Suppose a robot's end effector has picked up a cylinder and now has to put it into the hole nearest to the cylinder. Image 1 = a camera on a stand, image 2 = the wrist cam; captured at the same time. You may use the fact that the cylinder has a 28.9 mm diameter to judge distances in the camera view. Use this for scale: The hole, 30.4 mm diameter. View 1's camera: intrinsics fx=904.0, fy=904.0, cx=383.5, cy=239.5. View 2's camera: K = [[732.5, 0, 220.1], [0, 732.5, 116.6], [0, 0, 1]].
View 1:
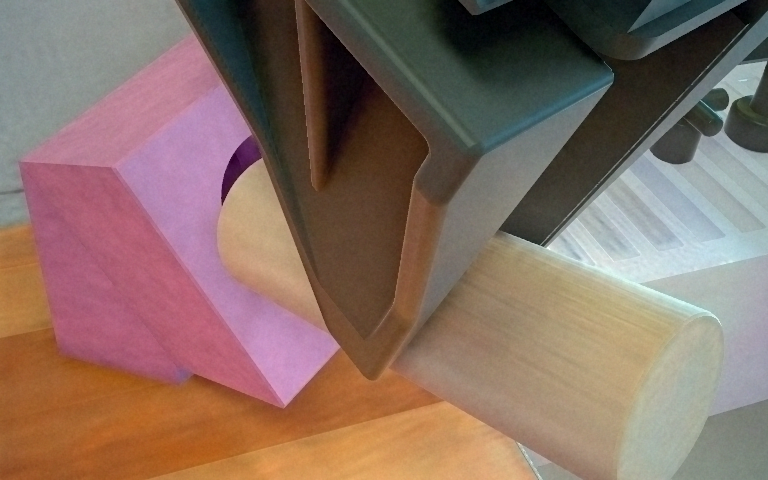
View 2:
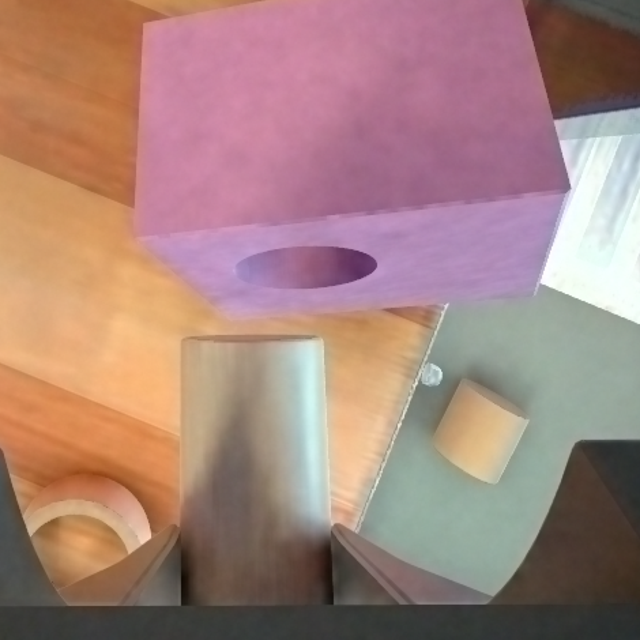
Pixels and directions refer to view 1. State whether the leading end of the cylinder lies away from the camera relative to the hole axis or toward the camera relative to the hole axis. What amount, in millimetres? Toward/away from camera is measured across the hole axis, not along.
Toward, 10.6 mm
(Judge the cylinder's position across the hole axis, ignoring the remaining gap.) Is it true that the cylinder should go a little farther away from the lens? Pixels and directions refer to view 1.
Yes
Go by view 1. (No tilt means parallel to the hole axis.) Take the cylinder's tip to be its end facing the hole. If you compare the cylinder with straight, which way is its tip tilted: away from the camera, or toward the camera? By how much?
Toward the camera, 7 degrees
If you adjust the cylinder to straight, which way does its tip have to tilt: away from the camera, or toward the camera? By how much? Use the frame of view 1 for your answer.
Away from the camera, 7 degrees
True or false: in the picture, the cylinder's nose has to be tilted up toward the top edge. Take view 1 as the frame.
False
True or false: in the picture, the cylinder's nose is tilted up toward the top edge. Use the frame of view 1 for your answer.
True
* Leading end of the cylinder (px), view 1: (274, 220)
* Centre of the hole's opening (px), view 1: (281, 195)
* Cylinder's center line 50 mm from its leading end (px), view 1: (462, 309)
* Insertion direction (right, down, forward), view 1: [-0.66, -0.09, 0.75]
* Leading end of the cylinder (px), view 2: (251, 336)
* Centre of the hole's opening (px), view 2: (304, 269)
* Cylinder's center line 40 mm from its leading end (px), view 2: (255, 556)
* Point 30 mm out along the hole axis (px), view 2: (315, 421)
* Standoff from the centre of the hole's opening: 13.9 mm
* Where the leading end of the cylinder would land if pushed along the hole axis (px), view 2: (249, 269)
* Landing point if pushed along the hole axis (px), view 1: (237, 215)
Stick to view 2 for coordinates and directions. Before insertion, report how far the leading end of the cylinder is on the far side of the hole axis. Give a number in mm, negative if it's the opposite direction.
-1.0
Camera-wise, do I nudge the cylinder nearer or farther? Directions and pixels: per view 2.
farther
